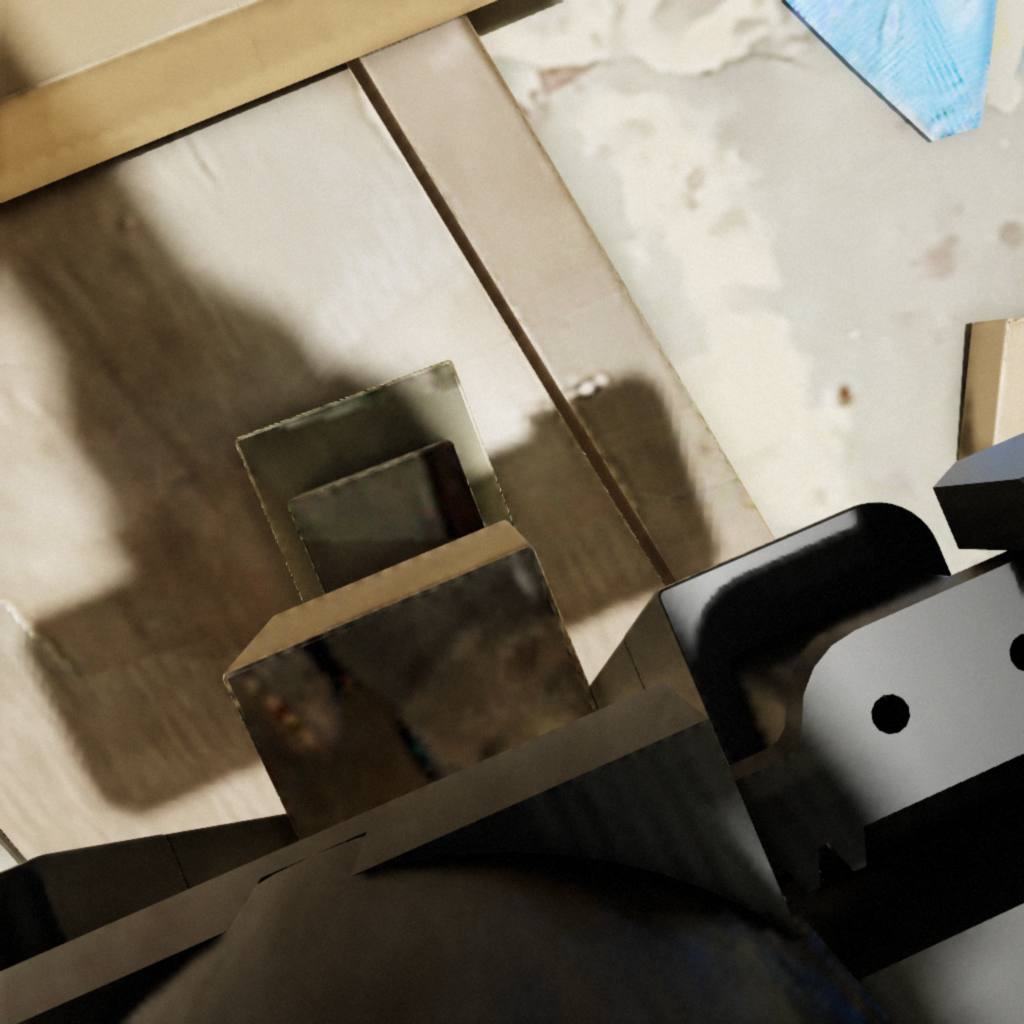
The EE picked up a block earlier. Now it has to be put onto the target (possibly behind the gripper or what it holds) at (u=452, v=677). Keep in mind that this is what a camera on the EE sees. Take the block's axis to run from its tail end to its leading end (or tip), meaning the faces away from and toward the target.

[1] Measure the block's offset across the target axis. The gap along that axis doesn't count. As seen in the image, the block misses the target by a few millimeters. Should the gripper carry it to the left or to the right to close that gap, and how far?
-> To the left, 0.9 mm
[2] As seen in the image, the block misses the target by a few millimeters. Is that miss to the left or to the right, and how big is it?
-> To the right, 0.9 mm
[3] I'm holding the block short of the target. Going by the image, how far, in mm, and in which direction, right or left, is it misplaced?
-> 0.9 mm, right
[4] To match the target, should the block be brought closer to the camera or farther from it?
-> Closer
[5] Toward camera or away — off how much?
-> 2.9 mm away from the camera.
